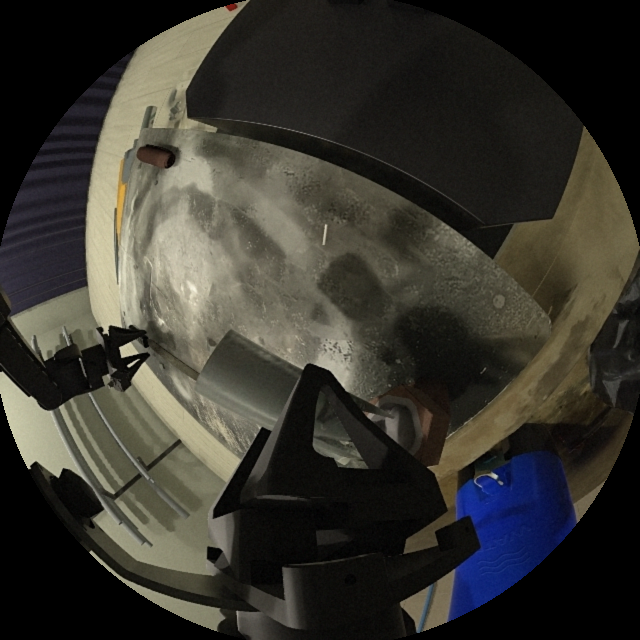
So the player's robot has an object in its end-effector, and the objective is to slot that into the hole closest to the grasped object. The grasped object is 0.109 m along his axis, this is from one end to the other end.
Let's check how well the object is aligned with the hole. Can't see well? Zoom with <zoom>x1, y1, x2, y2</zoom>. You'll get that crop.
<zoom>130, 280, 450, 600</zoom>
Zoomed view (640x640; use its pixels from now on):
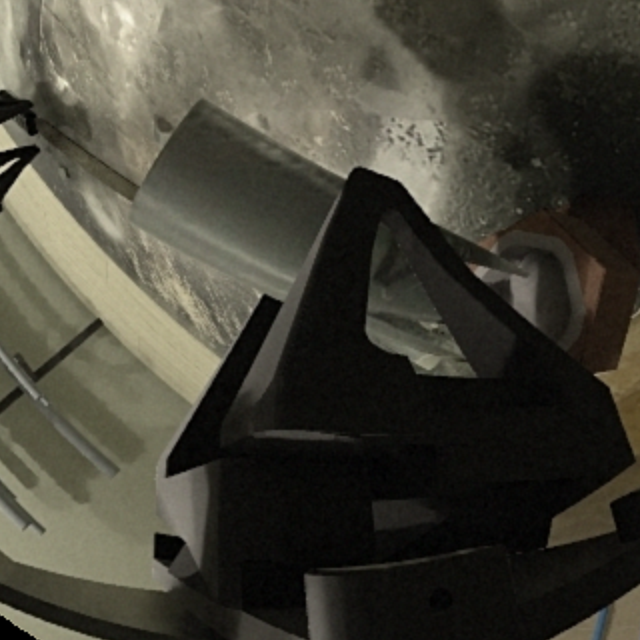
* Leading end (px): (493, 315)
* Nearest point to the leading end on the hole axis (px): (496, 301)
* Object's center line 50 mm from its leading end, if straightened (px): (359, 300)
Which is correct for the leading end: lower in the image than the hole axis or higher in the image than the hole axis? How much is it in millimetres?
Lower, 4.4 mm
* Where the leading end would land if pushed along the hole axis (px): (517, 316)
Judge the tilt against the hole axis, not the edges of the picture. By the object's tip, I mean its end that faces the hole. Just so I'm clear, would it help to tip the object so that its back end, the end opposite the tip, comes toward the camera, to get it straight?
Yes
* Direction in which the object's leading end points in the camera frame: [0.84, 0.50, 0.21]
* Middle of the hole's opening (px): (519, 303)
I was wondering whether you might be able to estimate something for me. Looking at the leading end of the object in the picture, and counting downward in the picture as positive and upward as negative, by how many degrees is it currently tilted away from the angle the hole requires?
+12°
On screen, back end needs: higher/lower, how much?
Lower, 12°
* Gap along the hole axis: 11.9 mm
